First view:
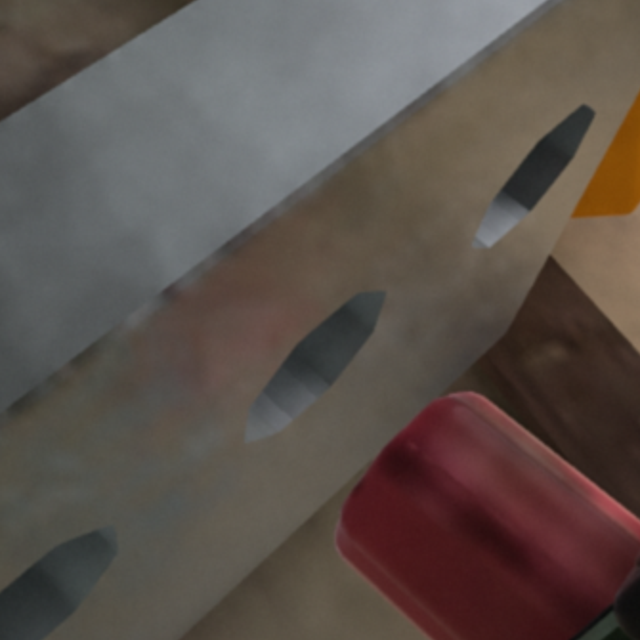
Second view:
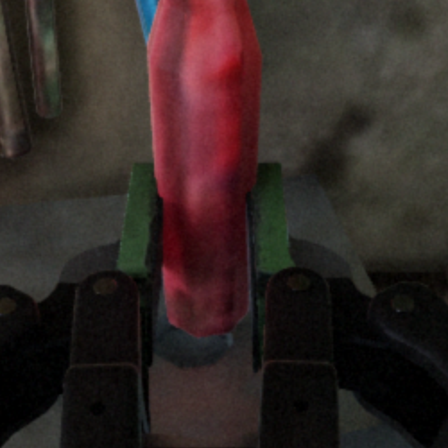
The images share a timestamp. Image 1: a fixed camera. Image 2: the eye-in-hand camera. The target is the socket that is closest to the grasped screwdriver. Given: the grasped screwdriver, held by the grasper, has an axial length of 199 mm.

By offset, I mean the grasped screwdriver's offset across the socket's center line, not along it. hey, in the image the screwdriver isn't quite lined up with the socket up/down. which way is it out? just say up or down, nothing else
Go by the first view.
down
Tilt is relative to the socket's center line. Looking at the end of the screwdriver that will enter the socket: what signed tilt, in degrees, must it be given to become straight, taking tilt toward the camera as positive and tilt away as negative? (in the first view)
2.1°
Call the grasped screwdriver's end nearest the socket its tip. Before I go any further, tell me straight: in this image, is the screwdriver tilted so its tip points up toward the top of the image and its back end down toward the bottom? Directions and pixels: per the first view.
No
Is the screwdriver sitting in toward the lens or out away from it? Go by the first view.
in
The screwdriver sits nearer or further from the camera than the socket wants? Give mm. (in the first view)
Nearer, 5 mm.
